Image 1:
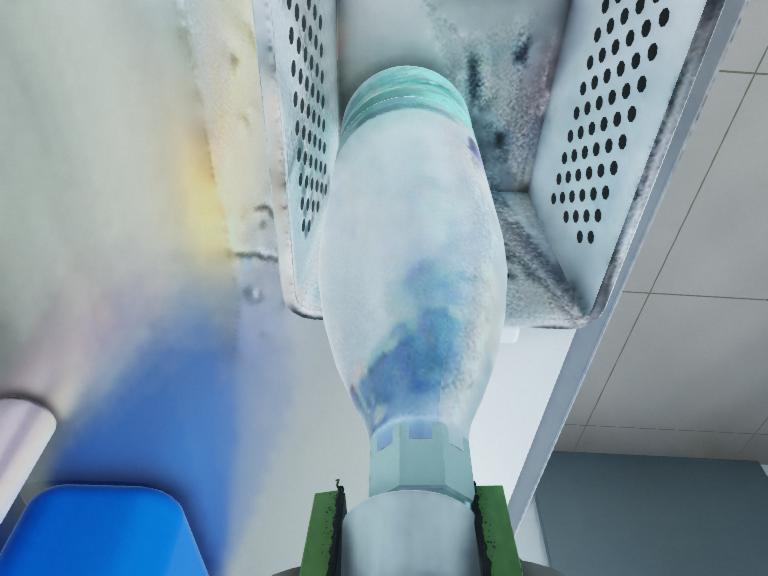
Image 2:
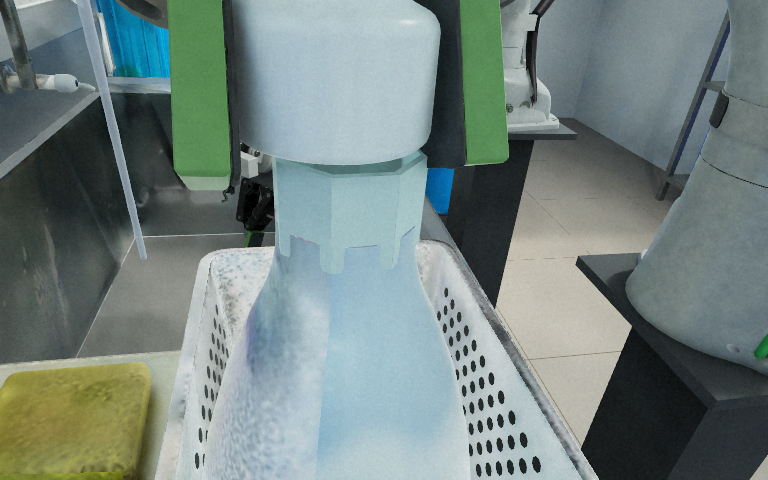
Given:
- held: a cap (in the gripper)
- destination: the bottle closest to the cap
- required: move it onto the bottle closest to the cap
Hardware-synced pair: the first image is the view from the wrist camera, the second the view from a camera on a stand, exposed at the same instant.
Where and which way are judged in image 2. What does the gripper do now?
Shift the cap 3.1 mm to the right. Then push it straight on.
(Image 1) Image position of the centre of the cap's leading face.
x=409, y=523
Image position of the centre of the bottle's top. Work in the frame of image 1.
x=421, y=513
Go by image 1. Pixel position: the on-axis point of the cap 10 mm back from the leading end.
x=411, y=563
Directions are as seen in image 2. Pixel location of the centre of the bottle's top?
x=349, y=146
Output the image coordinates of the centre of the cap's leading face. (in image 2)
x=332, y=132
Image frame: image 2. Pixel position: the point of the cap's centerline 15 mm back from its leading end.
x=334, y=42
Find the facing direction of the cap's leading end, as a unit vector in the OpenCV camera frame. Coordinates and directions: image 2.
[-0.07, 0.86, 0.51]
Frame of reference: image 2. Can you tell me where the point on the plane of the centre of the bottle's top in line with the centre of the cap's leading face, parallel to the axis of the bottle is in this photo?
x=332, y=146
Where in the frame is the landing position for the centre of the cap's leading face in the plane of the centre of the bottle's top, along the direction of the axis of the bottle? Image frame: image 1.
x=409, y=513
